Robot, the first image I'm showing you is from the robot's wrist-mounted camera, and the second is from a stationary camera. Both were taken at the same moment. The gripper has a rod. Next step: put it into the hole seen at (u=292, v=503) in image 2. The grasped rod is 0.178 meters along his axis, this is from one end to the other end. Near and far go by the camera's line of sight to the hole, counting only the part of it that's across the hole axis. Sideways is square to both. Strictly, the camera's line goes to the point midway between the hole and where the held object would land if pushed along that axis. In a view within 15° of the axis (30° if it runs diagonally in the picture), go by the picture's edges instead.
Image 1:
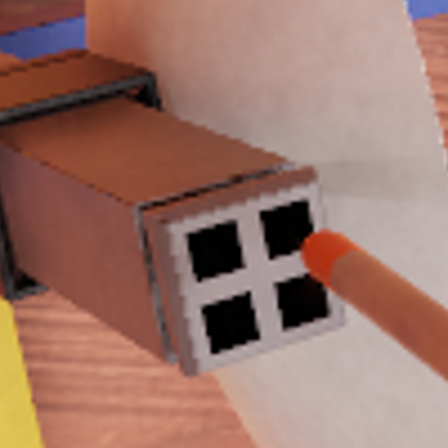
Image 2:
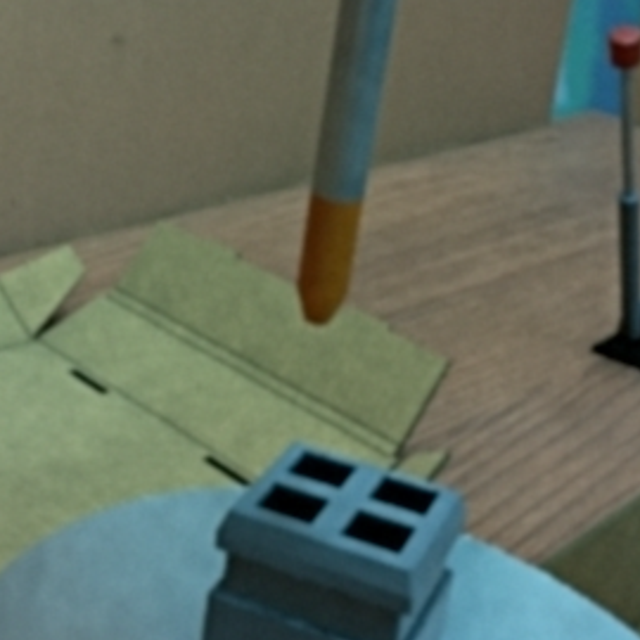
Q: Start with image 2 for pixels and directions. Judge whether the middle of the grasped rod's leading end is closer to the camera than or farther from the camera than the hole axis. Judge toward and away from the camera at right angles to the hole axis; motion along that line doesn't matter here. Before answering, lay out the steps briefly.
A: Image 2: leading end at [316, 321], hole at [292, 503]
Image 1: leading end at [314, 244], hole at [215, 250]
Let g be the gap along the axis, d the offset away from image 2's camera, and s the offset to the right in image 2
s ≈ -0.2 mm
In image 2 it looks 18.0 mm out along the axis: 0.87 g + 0.5 d = 18.0
In image 1 it looks -5.9 mm across the axis (down is positive): -0.89 d + 0.47 s = -5.9
Solving: g = 16.9 mm, d = 6.5 mm
=> farther
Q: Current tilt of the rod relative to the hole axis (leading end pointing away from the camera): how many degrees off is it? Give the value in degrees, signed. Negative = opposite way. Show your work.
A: Leading end at [316, 321]
20 mm back along its center line: [346, 132]
If it were straight, that would be at [344, 128]
The difference has a component of 3.5 px closer to the camera
At about 2.79 px/mm, that's 3.5 / 2.79 = 1.3 mm
Its rear end leans asin(1.3 / 20) = 4° that way, so its leading end points farther from the camera
=> +4
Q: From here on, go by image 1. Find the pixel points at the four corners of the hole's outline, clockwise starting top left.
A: [184, 233], [235, 218], [246, 268], [194, 283]
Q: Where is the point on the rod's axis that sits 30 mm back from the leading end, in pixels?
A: [403, 312]
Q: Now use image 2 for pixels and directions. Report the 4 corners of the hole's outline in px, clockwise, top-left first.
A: [274, 481], [331, 500], [310, 527], [252, 507]
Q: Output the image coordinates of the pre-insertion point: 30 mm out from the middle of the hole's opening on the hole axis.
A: [333, 220]
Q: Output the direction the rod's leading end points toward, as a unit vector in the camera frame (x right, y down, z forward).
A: [-0.07, 0.91, 0.40]
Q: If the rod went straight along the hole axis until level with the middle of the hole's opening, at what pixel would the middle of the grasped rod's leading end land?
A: [294, 471]
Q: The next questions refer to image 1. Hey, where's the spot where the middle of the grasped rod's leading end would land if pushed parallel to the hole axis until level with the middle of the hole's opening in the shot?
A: [263, 218]
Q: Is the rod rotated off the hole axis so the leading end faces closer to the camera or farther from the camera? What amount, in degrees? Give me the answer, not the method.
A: farther, 1°
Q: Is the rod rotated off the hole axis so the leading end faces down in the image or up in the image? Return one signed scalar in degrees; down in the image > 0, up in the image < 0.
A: -3
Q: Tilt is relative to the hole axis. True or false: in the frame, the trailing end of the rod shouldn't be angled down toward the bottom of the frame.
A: True
